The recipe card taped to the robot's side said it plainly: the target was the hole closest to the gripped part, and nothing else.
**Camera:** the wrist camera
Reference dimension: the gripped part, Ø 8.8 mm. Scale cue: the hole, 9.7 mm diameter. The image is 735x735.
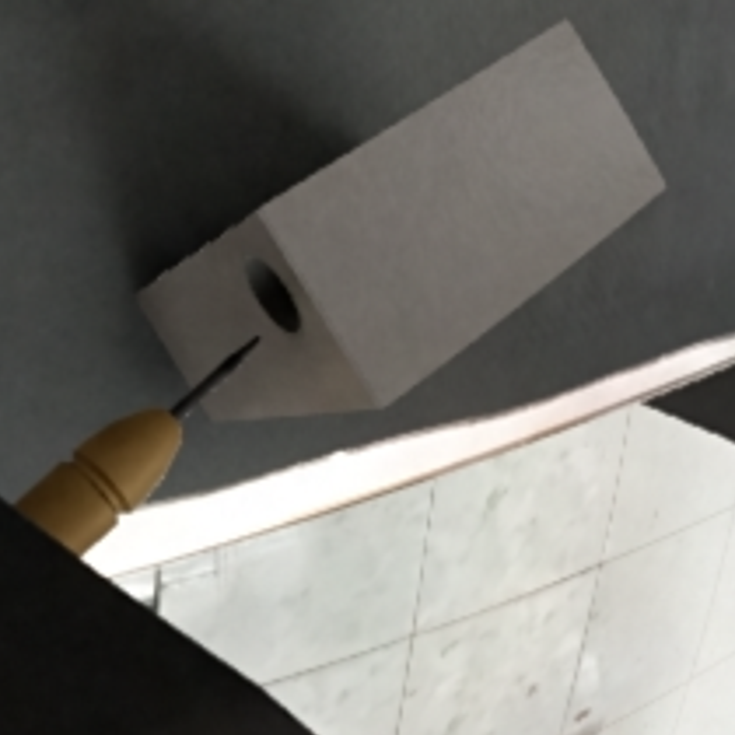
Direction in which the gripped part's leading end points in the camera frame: [0.71, -0.59, 0.38]
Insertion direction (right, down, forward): [0.82, -0.49, 0.28]
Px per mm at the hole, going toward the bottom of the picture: 9.3
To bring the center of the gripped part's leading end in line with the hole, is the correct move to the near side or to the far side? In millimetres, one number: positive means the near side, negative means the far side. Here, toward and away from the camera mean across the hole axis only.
2.1
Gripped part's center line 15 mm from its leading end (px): (161, 427)
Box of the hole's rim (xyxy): [244, 256, 300, 333]
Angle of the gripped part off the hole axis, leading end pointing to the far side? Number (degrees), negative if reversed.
5.1
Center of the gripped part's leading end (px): (259, 337)
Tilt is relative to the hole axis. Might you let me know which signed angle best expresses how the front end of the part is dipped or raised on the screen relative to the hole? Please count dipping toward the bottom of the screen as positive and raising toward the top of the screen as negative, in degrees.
-8.9°
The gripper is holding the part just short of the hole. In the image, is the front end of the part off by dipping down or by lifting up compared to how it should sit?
up
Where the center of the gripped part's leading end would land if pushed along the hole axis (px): (281, 322)
